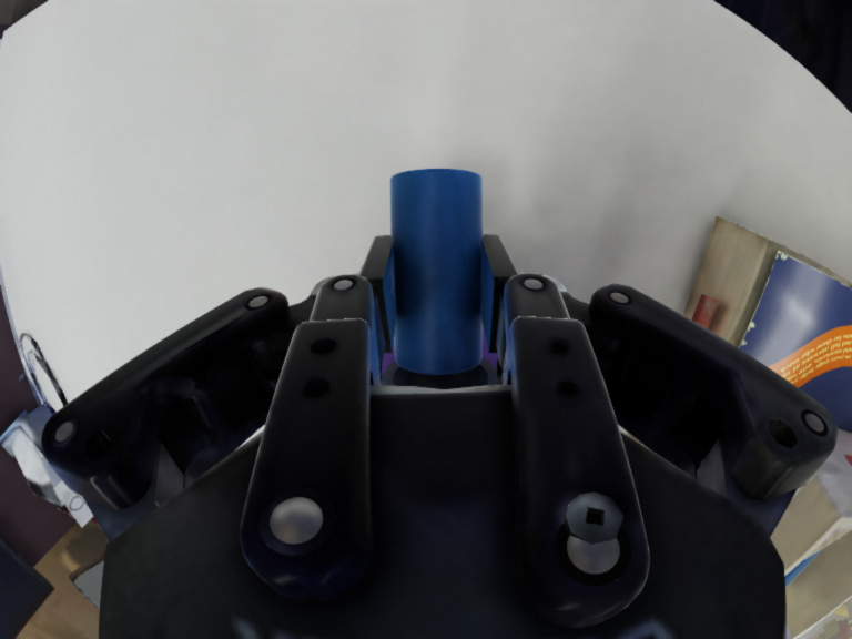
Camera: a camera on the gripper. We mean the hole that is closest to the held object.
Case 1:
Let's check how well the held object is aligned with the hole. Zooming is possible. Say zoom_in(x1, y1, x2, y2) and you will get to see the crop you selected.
zoom_in(240, 90, 620, 470)
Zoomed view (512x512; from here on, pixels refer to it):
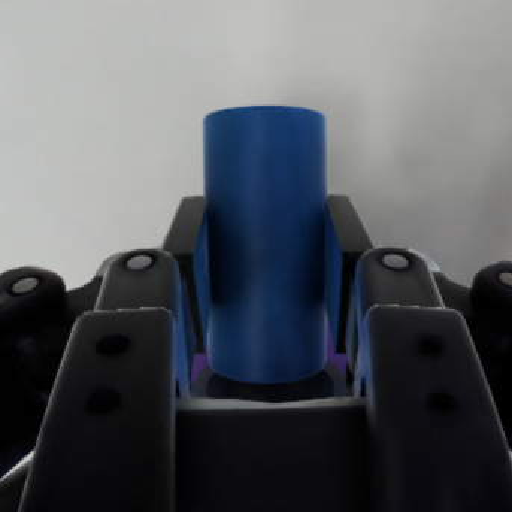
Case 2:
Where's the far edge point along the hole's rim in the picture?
[269, 355]
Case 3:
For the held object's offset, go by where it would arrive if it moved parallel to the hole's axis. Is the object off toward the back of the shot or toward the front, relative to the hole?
Toward the back
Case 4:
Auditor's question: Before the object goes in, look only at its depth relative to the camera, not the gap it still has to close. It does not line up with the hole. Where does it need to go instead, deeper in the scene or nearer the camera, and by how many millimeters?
Nearer the camera, 4.8 mm
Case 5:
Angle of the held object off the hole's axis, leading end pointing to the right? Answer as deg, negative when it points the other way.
-0.3
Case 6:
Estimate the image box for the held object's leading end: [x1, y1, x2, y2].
[209, 347, 325, 384]
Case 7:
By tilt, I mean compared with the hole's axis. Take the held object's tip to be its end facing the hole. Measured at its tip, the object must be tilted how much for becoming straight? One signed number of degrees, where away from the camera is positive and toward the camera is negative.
+11.0°
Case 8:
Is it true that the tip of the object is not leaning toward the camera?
No
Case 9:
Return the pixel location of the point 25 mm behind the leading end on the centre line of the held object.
[266, 263]
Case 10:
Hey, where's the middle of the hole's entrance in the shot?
[270, 386]
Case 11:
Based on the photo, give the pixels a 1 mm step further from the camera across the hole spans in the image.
2.2
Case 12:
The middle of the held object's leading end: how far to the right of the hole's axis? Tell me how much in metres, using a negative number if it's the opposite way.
-0.0006
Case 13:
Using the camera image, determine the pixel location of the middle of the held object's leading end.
[267, 363]
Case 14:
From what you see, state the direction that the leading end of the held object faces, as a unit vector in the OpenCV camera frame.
[0.02, 0.98, 0.21]
